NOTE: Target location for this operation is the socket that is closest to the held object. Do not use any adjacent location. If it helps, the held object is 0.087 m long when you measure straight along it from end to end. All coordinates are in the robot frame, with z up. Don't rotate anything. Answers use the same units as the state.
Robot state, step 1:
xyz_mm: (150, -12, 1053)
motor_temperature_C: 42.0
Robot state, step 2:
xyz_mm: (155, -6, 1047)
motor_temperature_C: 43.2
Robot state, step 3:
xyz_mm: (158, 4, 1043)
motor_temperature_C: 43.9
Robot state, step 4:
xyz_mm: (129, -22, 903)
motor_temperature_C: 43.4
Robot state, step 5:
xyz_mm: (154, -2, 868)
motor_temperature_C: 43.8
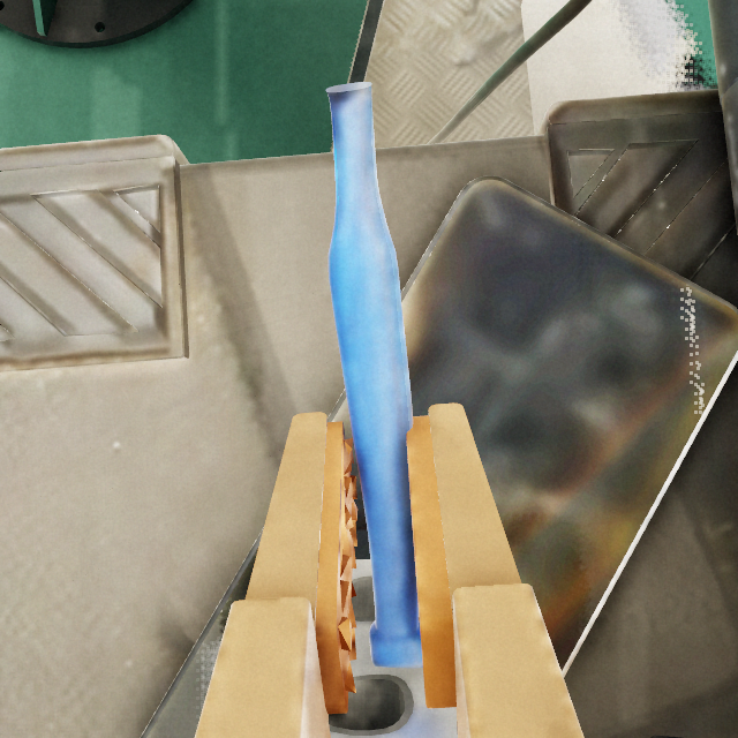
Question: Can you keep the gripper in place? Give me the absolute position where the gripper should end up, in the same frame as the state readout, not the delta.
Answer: (154, -2, 868)
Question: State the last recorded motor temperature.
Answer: 43.8 C
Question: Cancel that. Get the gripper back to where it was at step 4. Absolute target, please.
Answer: (129, -22, 903)
